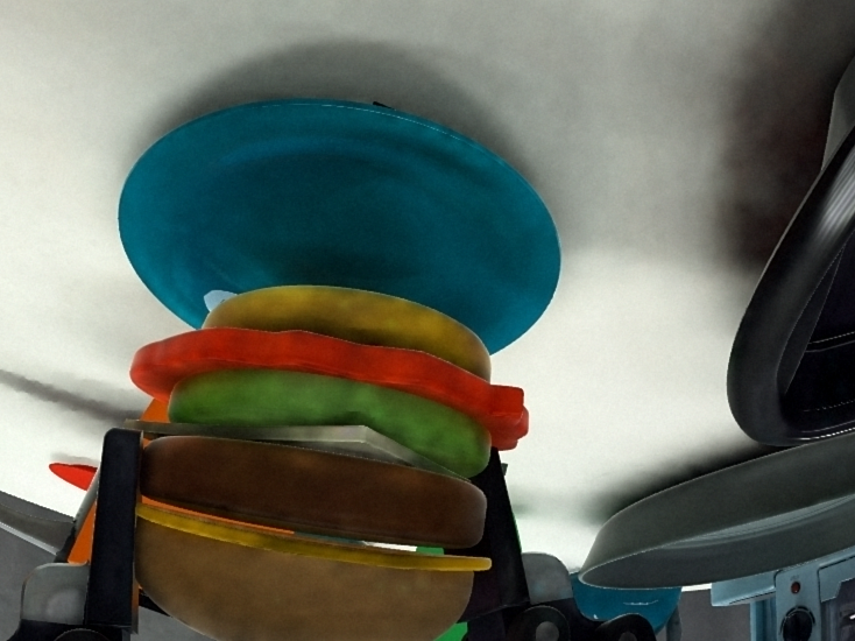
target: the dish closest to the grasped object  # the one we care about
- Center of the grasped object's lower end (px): (346, 341)
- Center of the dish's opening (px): (331, 280)
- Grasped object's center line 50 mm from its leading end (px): (306, 576)
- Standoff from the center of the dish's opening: 12.4 mm
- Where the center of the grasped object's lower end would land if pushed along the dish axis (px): (353, 293)
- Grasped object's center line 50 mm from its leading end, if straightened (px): (305, 574)
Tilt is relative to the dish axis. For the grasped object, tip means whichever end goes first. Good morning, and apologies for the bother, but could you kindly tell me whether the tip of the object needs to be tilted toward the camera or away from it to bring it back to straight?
Away
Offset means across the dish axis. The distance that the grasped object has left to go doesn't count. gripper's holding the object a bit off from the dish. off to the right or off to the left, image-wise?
to the right
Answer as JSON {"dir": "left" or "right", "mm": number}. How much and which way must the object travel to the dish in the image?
{"dir": "left", "mm": 5.3}
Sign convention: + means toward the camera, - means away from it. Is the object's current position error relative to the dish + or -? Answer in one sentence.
The error is -.
